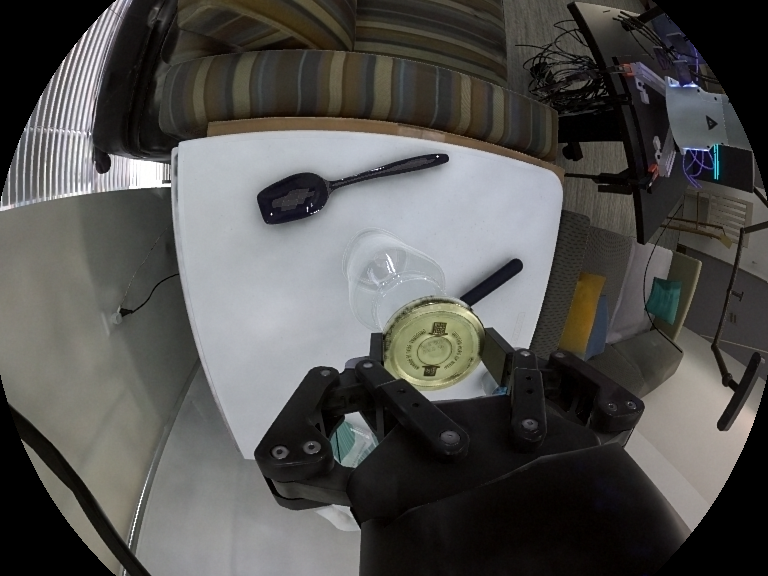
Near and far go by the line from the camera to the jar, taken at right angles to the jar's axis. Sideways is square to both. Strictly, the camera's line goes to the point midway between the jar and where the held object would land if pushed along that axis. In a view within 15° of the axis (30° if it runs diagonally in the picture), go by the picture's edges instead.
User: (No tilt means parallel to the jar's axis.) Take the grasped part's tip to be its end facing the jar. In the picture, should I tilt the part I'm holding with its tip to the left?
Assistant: Yes
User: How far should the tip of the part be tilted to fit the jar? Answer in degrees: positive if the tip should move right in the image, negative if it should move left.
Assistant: -10°
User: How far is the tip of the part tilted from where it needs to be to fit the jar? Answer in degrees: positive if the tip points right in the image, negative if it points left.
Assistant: +10°
